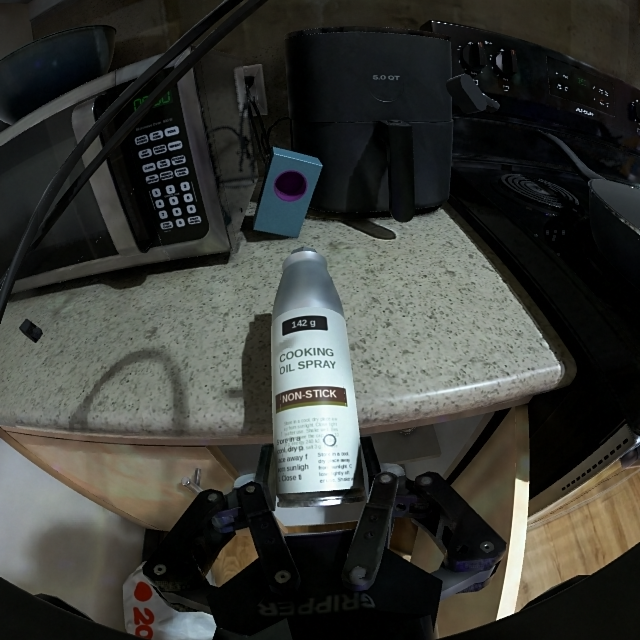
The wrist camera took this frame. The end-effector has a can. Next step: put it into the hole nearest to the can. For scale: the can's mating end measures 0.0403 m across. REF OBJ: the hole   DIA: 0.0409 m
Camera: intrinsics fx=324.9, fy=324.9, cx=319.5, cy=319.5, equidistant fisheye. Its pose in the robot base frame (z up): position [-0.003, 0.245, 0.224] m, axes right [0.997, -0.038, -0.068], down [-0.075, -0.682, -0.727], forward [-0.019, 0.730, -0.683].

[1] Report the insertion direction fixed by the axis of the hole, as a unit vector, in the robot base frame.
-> [-0.12, 0.99, 0.00]
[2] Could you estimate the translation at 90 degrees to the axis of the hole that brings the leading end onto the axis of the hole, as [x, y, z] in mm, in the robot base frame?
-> [4.3, 0.5, -2.0]
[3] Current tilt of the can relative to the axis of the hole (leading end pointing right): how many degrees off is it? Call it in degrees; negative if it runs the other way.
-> 7
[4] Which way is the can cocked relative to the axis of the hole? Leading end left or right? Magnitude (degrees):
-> 7° right
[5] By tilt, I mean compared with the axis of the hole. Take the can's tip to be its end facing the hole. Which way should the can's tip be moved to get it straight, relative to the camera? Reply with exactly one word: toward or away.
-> away
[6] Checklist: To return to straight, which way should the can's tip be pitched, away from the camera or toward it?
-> The tip should be pitched 15° away from the camera.
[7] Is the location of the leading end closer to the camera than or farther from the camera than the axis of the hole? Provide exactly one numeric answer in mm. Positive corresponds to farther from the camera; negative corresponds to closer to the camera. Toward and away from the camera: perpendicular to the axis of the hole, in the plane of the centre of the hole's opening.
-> -3
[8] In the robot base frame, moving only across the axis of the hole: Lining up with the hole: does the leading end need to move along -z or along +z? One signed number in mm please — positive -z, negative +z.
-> 2
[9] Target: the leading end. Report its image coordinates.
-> [304, 257]
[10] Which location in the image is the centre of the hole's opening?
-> [290, 186]
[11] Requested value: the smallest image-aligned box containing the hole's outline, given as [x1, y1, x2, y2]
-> [275, 171, 306, 200]
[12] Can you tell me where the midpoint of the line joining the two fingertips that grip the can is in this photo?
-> [317, 451]
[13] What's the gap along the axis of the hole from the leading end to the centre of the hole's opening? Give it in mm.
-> Unclear from this far: roughly 151 to 196 mm. A closer look would help.
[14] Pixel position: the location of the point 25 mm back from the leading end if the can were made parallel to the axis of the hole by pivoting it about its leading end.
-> [308, 274]
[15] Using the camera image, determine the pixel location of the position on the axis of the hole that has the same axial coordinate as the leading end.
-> [309, 258]
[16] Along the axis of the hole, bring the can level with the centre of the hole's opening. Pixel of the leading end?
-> [287, 185]
